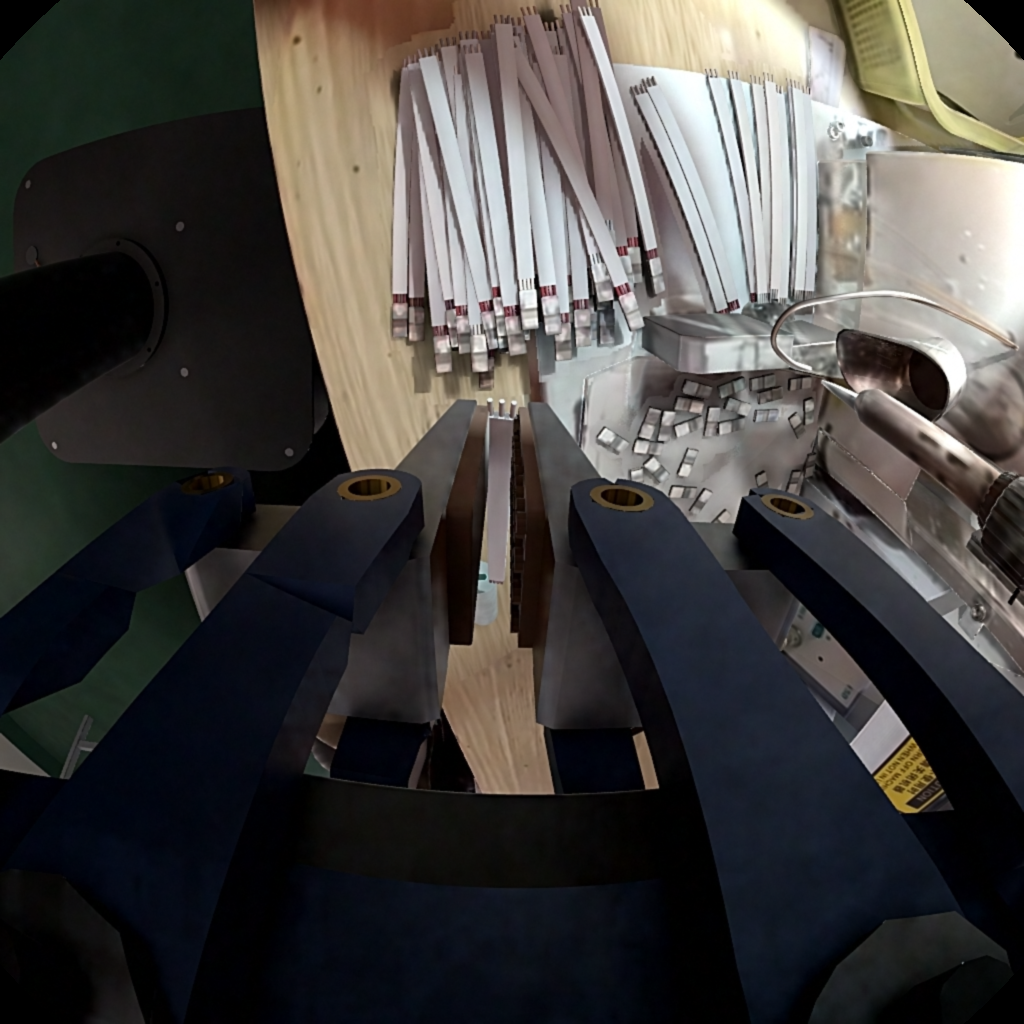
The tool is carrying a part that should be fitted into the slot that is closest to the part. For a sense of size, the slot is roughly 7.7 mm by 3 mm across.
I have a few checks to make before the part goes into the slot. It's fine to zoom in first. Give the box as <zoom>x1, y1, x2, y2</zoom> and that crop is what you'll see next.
<zoom>440, 550, 540, 650</zoom>
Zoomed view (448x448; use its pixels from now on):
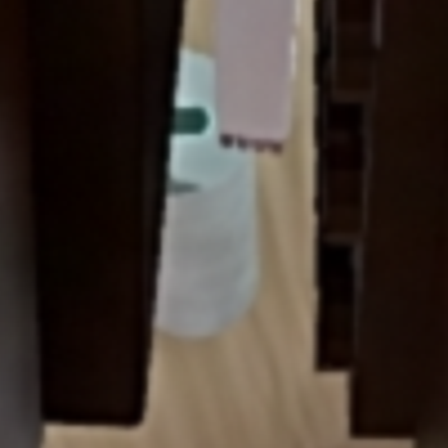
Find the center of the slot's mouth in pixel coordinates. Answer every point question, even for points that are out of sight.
[171, 121]
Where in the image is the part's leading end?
[251, 144]
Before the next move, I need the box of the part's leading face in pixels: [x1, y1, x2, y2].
[219, 135, 283, 154]
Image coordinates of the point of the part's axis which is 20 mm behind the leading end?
[253, 67]
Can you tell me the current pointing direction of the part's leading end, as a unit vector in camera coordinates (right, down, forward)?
[-0.04, 0.45, 0.89]
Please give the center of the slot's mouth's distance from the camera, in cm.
21.3 cm
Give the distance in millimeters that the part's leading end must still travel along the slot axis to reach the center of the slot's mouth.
18 mm
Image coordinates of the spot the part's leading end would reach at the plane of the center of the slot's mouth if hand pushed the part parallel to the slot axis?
[254, 208]
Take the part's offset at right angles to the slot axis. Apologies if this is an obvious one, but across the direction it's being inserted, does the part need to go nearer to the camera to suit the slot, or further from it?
further
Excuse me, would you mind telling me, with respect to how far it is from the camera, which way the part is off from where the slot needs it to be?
Too near the camera
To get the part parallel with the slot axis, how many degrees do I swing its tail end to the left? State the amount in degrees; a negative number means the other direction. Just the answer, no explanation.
+1
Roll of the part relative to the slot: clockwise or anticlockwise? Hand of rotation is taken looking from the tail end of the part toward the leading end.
clockwise
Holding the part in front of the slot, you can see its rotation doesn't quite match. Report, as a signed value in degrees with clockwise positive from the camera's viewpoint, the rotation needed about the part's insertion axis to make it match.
-10 degrees
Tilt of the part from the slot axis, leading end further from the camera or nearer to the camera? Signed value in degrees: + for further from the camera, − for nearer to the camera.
+2
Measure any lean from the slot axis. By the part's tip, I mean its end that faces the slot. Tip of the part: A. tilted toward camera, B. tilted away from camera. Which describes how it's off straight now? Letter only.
B
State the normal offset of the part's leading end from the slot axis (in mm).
13
